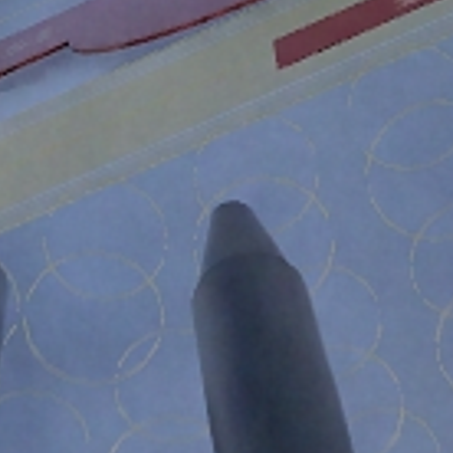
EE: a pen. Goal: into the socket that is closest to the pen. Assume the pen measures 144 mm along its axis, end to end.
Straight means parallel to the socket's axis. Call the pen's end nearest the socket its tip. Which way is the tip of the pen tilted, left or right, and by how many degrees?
Left, 7 degrees
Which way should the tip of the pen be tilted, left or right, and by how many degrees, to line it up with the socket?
Right, 7 degrees
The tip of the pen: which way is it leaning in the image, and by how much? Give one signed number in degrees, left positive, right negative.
7°
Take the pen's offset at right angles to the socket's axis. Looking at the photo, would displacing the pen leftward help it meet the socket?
No
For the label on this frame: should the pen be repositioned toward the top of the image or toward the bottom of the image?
Bottom
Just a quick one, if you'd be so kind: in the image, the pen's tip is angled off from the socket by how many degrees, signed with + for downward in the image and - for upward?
-21°
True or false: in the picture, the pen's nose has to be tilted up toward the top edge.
False
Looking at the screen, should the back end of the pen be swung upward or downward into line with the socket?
upward
